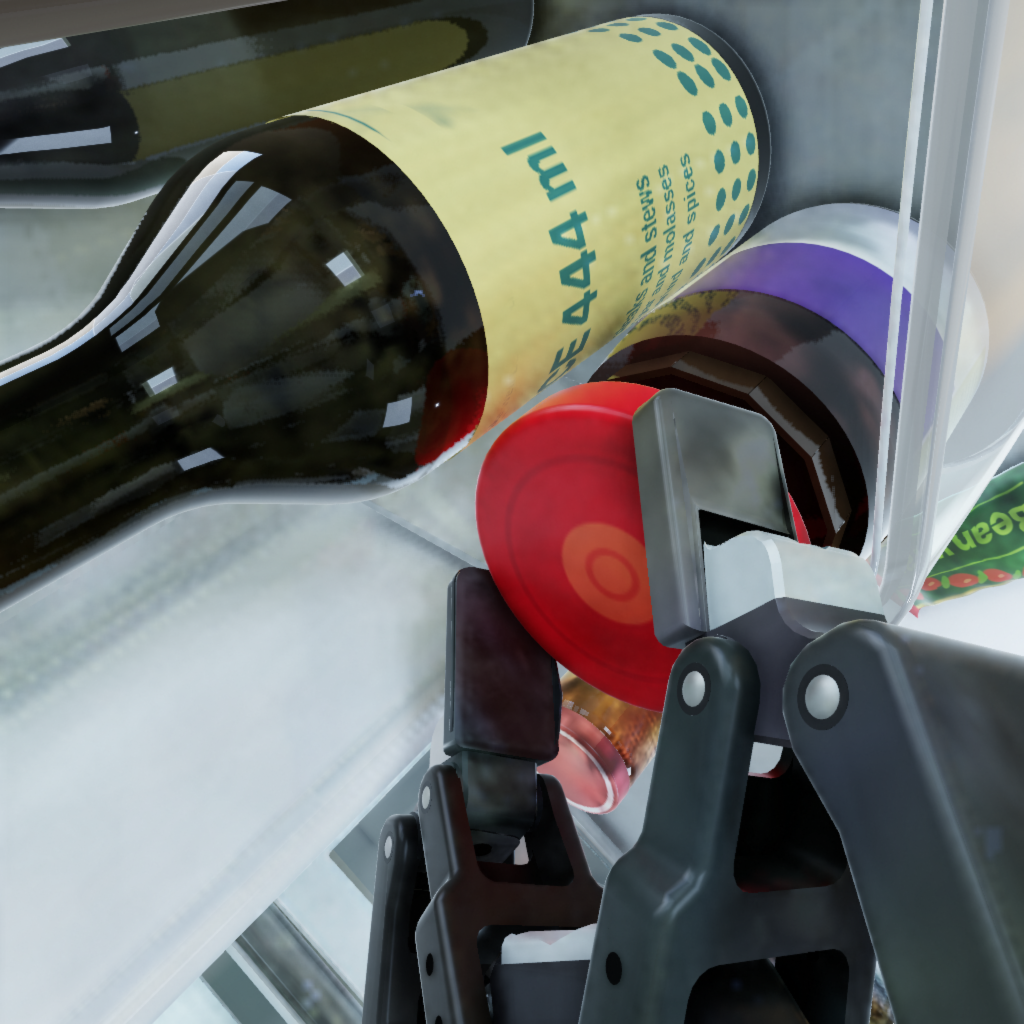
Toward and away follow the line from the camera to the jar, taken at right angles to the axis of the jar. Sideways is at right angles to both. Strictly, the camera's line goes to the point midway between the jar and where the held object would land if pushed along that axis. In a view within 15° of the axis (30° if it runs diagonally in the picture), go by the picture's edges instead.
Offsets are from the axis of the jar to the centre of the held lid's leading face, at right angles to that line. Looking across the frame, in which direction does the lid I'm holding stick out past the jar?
To the left.

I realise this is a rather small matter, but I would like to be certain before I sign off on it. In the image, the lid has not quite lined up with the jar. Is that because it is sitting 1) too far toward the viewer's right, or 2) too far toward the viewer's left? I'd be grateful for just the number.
2

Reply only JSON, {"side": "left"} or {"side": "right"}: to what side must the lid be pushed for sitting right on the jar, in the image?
{"side": "right"}

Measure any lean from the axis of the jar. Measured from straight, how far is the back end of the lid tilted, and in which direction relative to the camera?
4°, toward the camera
